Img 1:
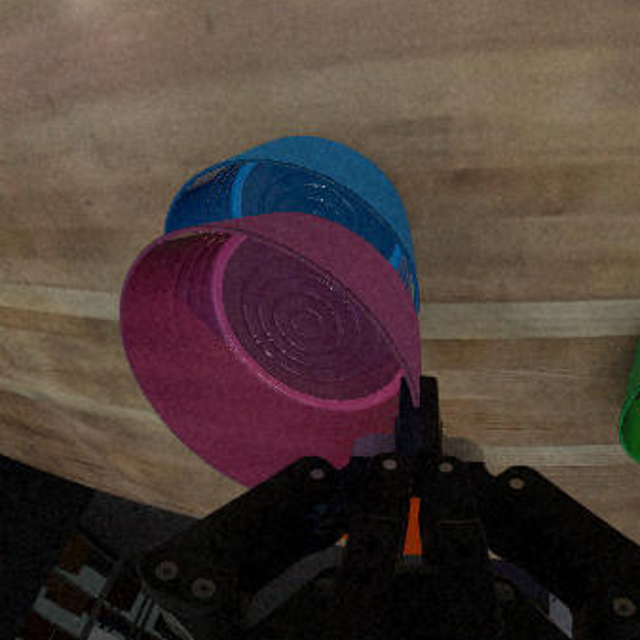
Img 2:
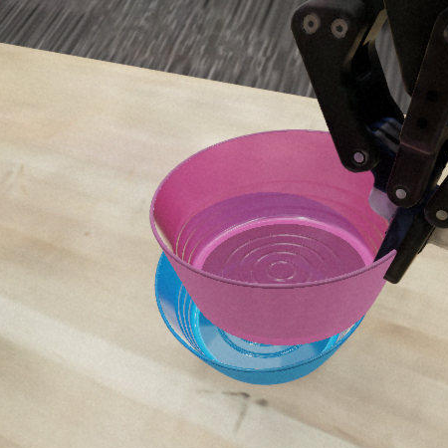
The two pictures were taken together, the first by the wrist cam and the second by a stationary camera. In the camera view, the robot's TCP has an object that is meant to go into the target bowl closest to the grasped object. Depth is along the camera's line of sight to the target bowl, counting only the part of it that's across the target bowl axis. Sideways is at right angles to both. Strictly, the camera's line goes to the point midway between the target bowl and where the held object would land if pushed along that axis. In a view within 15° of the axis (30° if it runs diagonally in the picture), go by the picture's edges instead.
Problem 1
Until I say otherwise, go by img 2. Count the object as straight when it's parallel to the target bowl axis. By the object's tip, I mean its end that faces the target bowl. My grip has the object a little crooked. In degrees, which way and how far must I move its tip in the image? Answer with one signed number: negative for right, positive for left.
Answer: -2°

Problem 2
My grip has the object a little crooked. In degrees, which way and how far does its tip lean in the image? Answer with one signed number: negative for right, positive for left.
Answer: 2°

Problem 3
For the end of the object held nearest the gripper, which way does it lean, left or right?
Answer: right

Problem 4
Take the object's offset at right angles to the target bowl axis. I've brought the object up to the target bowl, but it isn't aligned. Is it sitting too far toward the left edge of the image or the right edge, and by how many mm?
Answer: The right edge, 10 mm

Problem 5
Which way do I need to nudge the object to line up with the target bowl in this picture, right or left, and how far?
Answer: Left, 10 mm

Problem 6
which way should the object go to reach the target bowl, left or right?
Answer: left

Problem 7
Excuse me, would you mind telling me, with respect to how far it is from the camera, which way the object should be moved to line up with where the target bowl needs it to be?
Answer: Farther from the camera

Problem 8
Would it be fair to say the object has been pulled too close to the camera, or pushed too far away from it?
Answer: pulled

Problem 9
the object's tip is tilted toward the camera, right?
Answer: yes

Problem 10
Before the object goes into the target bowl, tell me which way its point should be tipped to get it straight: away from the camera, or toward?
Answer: Away
